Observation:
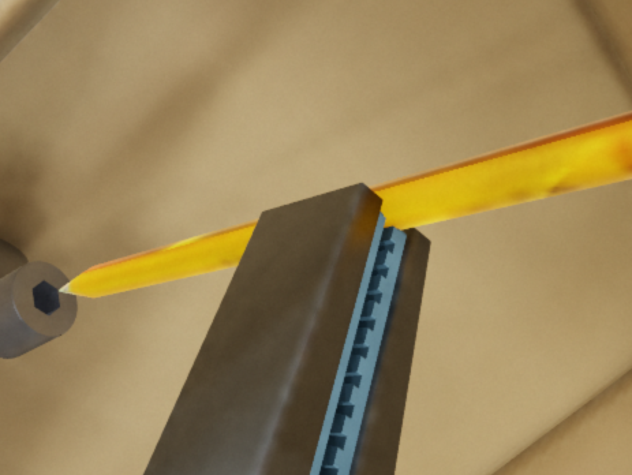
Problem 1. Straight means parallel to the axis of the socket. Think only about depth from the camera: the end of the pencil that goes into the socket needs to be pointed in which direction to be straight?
Toward the camera
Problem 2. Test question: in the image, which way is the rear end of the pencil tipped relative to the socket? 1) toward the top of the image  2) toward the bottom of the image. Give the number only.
2
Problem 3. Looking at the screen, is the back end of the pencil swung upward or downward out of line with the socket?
downward
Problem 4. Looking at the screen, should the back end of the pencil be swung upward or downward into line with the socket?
upward
